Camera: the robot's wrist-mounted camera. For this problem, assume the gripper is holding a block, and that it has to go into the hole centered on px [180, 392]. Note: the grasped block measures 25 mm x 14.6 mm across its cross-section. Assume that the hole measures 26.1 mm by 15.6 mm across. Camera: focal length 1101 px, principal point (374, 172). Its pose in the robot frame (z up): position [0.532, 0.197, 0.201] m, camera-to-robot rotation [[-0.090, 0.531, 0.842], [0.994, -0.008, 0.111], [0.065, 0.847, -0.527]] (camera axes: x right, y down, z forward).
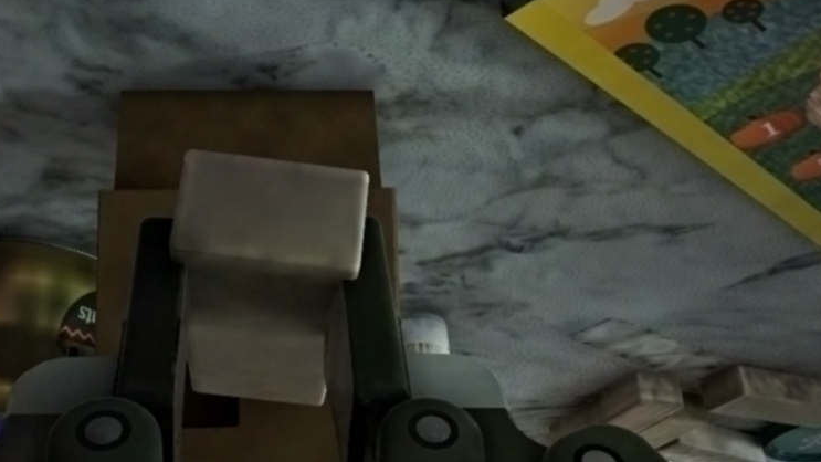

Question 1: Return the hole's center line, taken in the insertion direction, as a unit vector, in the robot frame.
[0.95, 0.00, -0.31]

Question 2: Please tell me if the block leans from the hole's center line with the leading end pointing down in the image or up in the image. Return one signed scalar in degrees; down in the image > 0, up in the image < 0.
+11.2

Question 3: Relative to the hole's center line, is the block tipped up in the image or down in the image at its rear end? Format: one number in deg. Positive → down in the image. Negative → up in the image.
-11.2

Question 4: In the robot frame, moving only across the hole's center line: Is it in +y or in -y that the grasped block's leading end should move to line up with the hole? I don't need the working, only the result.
-y

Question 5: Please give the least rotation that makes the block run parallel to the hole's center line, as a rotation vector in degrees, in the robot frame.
[0, 11, 1]

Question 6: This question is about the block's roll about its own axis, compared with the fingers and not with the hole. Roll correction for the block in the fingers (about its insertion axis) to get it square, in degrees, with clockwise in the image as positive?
-7.0°

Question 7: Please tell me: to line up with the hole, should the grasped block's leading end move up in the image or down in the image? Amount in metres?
0.004 m down

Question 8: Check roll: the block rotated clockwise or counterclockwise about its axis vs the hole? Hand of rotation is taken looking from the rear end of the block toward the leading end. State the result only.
clockwise

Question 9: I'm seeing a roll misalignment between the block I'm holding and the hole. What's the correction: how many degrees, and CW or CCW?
8.2° CCW

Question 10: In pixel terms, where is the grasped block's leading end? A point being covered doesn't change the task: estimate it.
(262, 363)

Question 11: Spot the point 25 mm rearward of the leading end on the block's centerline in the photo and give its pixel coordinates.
(264, 323)

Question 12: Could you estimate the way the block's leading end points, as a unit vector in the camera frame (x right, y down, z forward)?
[-0.11, 0.43, 0.90]

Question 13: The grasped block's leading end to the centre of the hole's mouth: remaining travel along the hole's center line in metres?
Hard to tell when looking along the axis: about 0.029 to 0.056 m. A look from the side would settle it.

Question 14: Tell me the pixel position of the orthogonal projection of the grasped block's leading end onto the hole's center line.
(167, 382)

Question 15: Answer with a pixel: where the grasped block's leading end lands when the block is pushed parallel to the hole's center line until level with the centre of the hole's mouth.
(261, 376)

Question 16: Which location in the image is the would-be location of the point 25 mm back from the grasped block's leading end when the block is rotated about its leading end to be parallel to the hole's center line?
(263, 351)

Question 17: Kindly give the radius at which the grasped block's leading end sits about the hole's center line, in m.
0.018
